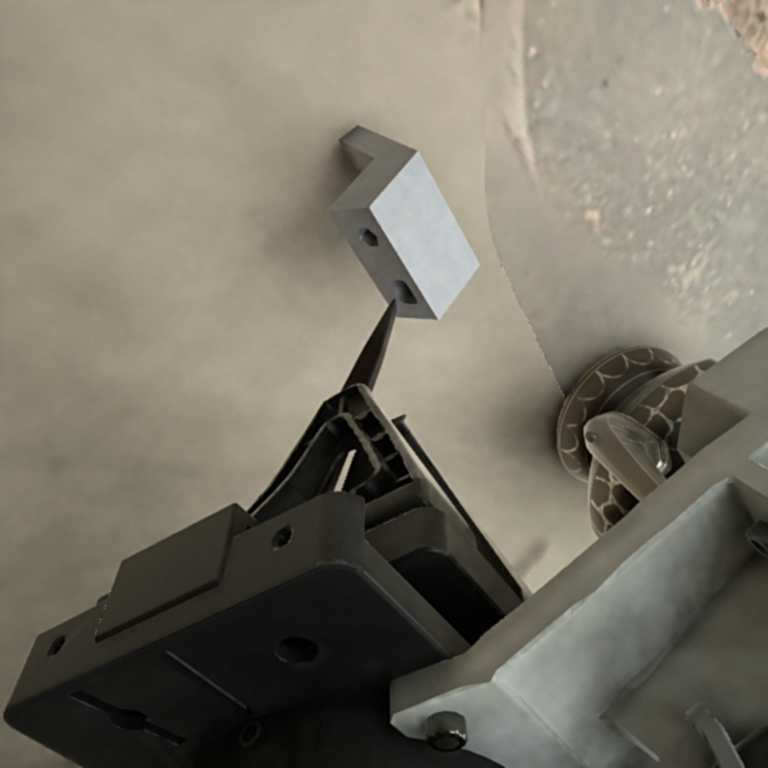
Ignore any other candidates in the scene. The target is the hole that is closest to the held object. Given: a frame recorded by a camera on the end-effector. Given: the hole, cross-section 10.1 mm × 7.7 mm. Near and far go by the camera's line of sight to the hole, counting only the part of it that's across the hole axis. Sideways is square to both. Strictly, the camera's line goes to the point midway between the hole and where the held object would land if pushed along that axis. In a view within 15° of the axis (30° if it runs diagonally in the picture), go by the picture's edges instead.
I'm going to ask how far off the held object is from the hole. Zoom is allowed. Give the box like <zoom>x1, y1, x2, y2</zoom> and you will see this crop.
<zoom>320, 270, 430, 380</zoom>
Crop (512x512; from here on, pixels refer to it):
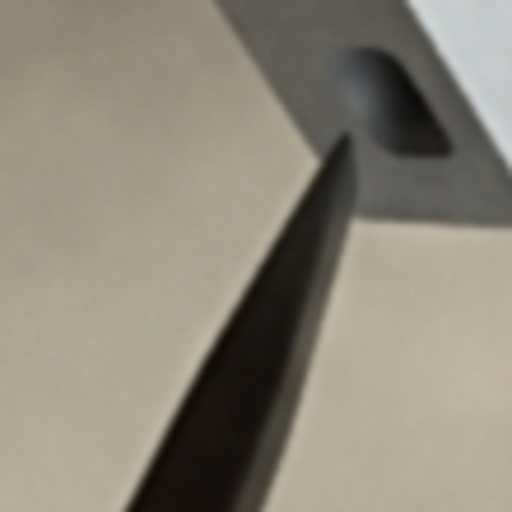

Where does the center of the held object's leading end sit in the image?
[351, 160]

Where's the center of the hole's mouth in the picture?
[387, 102]

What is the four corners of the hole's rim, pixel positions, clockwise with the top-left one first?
[311, 46], [392, 46], [463, 159], [382, 156]

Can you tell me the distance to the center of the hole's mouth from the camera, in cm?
23.6 cm

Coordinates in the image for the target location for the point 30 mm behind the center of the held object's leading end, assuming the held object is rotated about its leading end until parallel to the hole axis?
[96, 484]

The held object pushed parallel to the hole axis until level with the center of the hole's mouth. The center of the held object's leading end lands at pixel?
[379, 123]

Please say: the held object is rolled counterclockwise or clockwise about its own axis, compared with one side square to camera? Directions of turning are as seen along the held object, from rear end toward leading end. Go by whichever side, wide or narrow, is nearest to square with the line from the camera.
Counterclockwise

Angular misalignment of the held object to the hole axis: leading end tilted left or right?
Left

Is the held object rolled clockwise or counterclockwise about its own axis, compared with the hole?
Clockwise

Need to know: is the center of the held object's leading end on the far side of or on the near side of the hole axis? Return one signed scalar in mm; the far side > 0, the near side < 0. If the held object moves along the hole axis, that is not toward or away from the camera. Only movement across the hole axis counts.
2.8

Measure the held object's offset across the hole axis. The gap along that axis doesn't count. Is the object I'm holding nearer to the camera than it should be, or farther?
It's farther than it should be.

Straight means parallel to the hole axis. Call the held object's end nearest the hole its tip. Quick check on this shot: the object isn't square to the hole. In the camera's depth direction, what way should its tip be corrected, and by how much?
Toward the camera, 13°

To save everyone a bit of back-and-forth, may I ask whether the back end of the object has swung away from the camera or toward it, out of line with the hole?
Toward
